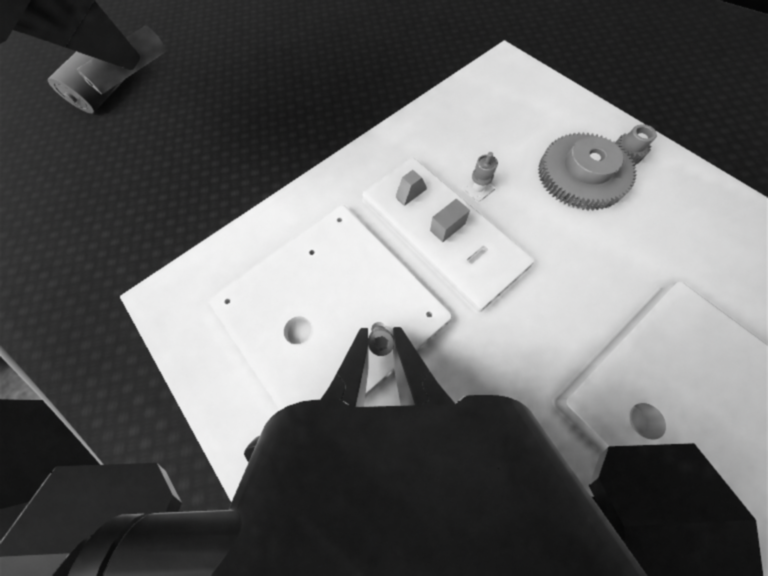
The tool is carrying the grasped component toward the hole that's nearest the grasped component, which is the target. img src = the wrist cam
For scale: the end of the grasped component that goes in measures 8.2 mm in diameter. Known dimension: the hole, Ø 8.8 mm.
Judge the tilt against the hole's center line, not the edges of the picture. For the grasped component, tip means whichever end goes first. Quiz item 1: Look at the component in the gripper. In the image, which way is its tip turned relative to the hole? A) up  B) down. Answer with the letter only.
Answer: A
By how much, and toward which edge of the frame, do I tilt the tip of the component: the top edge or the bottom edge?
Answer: 24° toward the bottom edge
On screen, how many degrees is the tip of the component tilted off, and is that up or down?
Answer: 24°, up
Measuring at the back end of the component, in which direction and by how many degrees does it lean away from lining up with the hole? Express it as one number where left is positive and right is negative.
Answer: -5°
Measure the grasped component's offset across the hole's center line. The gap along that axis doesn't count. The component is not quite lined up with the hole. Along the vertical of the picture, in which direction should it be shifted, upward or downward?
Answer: Upward
